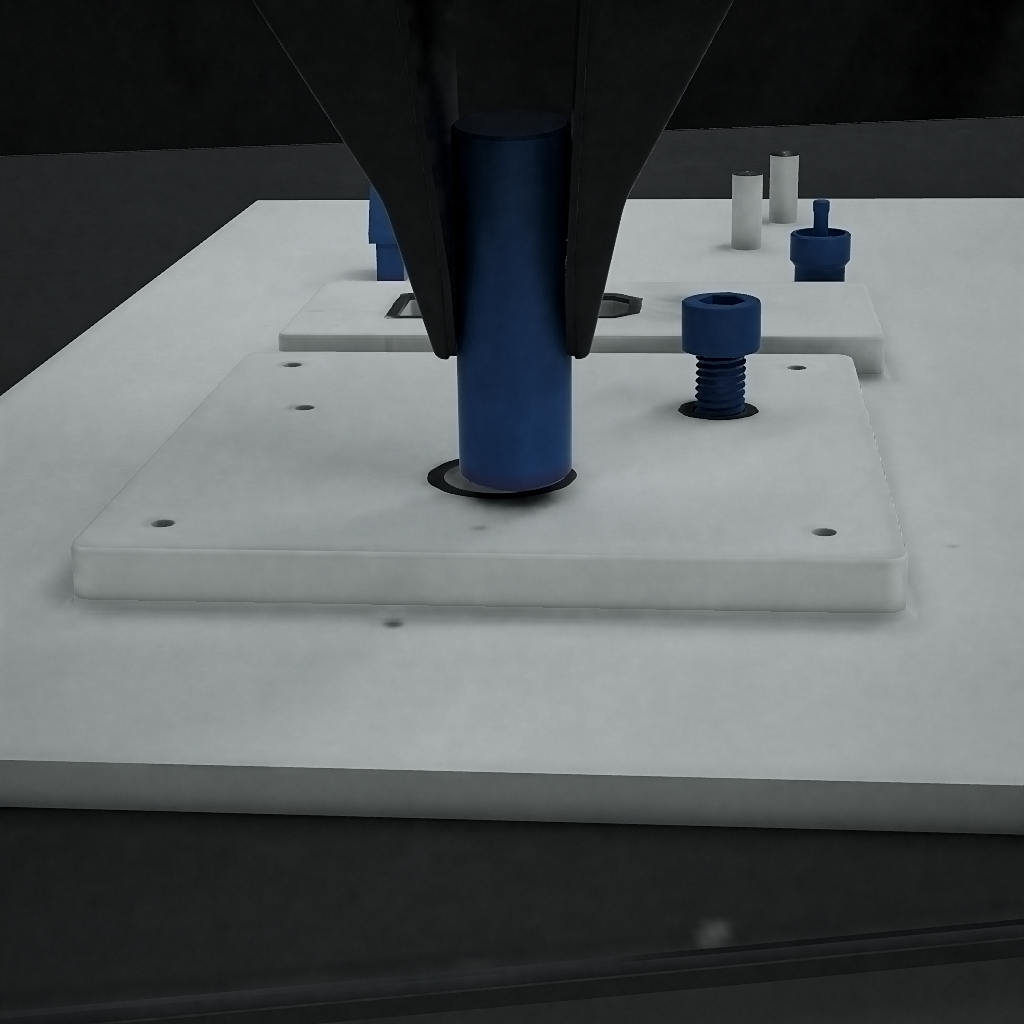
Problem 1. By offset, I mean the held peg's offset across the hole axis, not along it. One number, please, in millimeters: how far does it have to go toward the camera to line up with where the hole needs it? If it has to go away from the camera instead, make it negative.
-9 mm
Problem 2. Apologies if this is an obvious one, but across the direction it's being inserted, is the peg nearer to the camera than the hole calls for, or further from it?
nearer
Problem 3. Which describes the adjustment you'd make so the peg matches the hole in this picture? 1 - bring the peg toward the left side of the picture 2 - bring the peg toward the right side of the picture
1
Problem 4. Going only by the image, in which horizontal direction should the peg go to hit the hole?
Leftward
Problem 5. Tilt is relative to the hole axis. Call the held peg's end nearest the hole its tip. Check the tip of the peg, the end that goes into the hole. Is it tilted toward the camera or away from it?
Away from it
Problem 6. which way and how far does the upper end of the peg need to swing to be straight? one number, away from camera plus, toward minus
+6°
